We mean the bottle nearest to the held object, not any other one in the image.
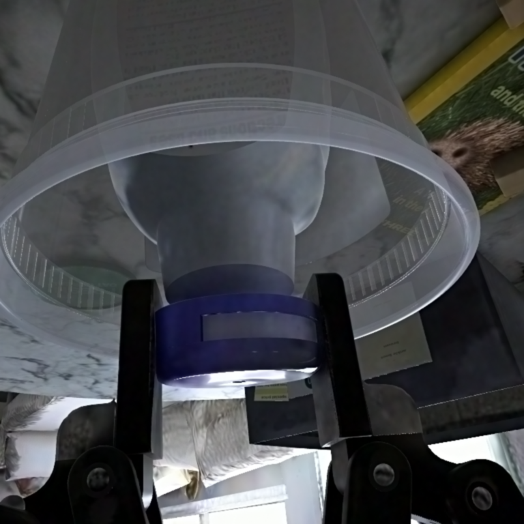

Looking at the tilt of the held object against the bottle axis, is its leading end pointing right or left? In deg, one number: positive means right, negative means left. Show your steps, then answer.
Leading end at (236, 315)
10 mm back along its center line: (238, 357)
If it were straight, that would be at (239, 355)
The difference has a component of 1.2 px left
At about 4.28 px/mm, that's 1.2 / 4.28 = 0.3 mm
Its rear end leans asin(0.3 / 10) = 2° that way, so its leading end points right
=> 2
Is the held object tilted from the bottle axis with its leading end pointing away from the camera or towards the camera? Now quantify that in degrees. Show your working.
Leading end at (236, 315)
10 mm back along its center line: (238, 357)
If it were straight, that would be at (239, 355)
The difference has a component of 1.9 px away from the camera
At about 1.3 px/mm, that's 1.9 / 1.3 = 1.5 mm
Its rear end leans asin(1.5 / 10) = 9° that way, so its leading end points towards the camera
=> towards, 9°
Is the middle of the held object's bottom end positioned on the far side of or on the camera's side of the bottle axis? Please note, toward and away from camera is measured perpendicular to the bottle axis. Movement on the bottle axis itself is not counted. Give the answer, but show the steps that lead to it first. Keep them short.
Leading end at (236, 315), bottle at (230, 294)
Gap along the axis ≈ 3.6 mm
Pushed straight on, it lands at (235, 302)
Its miss has a component of 8.4 px away from the camera
Scale that way ≈ 1.7 px/mm
Offset = 8.4 / 1.7 = 4.9 mm
=> far side
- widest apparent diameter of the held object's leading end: 168 px
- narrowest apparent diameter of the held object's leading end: 39 px
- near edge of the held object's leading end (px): (234, 292)
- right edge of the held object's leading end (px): (318, 311)
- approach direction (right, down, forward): [-0.10, -0.88, 0.47]
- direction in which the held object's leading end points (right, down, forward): [-0.06, -0.94, 0.33]
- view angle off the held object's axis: 77°
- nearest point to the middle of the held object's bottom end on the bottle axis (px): (231, 308)
